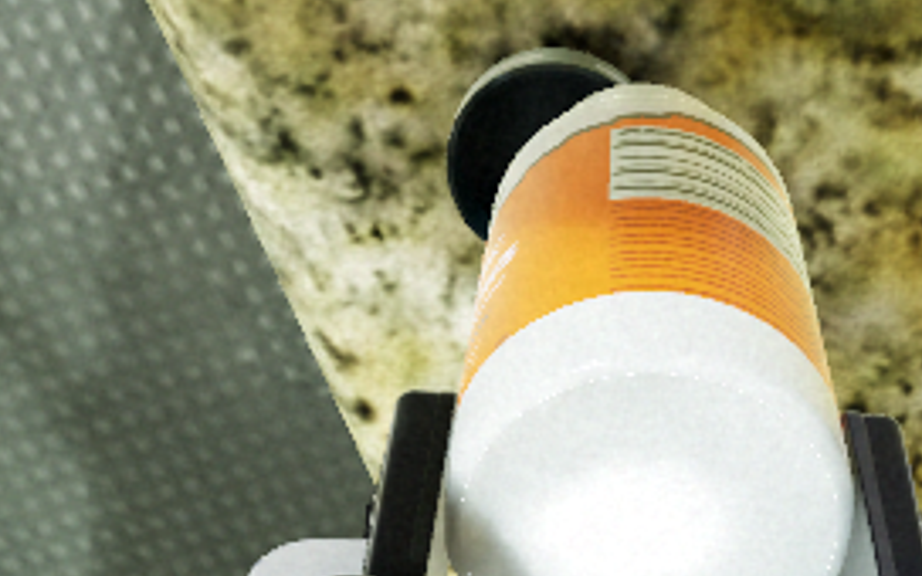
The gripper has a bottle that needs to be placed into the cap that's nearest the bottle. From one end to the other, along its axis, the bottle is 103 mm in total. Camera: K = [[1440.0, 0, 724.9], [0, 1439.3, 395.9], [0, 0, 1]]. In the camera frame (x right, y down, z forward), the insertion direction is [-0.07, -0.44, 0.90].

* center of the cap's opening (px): [554, 170]
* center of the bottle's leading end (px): [642, 181]
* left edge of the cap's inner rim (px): [451, 166]
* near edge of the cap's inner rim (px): [555, 69]
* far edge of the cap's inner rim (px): [553, 265]
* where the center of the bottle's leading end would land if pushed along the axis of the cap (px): [641, 167]
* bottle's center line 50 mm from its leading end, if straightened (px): [648, 284]
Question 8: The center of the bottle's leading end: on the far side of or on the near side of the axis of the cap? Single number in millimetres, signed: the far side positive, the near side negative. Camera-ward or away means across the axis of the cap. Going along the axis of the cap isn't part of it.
-1.1
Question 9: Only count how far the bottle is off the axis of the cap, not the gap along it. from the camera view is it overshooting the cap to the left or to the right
to the right
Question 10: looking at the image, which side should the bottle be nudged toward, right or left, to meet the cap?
left
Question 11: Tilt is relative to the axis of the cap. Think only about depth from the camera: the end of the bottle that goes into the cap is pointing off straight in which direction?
Toward the camera
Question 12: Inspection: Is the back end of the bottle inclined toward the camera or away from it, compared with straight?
The back end is inclined 6° away from the camera.
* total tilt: 6 deg
